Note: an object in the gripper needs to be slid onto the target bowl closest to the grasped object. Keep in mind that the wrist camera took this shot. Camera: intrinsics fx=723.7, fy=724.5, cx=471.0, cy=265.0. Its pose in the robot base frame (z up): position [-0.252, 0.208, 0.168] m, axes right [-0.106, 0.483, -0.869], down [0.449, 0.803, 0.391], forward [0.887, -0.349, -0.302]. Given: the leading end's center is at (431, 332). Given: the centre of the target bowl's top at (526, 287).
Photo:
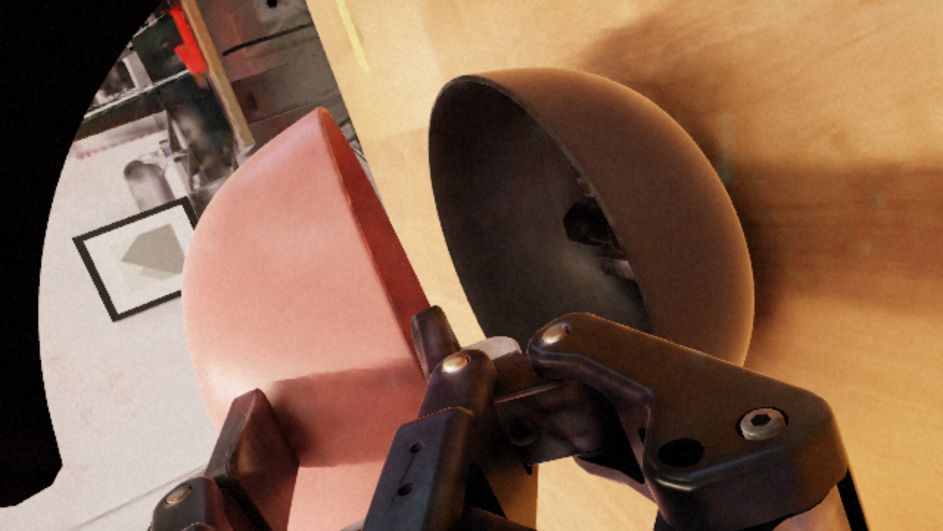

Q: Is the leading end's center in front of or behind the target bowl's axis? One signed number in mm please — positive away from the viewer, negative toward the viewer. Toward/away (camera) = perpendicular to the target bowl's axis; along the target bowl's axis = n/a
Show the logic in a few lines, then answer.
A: Leading end at (431, 332), target bowl at (526, 287)
Gap along the axis ≈ 47.2 mm
Pushed straight on, it lands at (543, 279)
Its miss has a component of 19.1 px toward the viewer
Scale that way ≈ 0.96 px/mm
Offset = 19.1 / 0.96 = 19.9 mm
Answer: -19.9
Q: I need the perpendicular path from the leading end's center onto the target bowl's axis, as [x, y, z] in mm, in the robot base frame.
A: [19.1, -6.0, 0.0]
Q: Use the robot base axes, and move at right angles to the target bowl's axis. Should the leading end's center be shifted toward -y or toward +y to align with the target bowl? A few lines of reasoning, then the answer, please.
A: Move toward the bottom of the picture ≈ 0.1 mm, along [0.31, 0.95, 0.00]
Move away from the viewer ≈ 20.0 mm, along [0.95, -0.31, 0.00]
y: 0.1 × 0.95 + 20.0 × -0.31 = -6.1 mm
Answer: -y
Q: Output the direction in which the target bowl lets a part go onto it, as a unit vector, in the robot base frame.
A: [0.00, 0.00, -1.00]
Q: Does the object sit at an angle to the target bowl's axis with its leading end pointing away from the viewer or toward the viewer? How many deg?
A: 16° toward
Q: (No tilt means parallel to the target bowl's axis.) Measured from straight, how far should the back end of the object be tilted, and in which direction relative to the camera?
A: 16°, toward the camera
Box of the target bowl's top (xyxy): [427, 76, 671, 486]
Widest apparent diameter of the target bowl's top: 446 px
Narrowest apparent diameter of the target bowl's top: 165 px
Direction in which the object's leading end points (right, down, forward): [0.91, -0.41, 0.03]
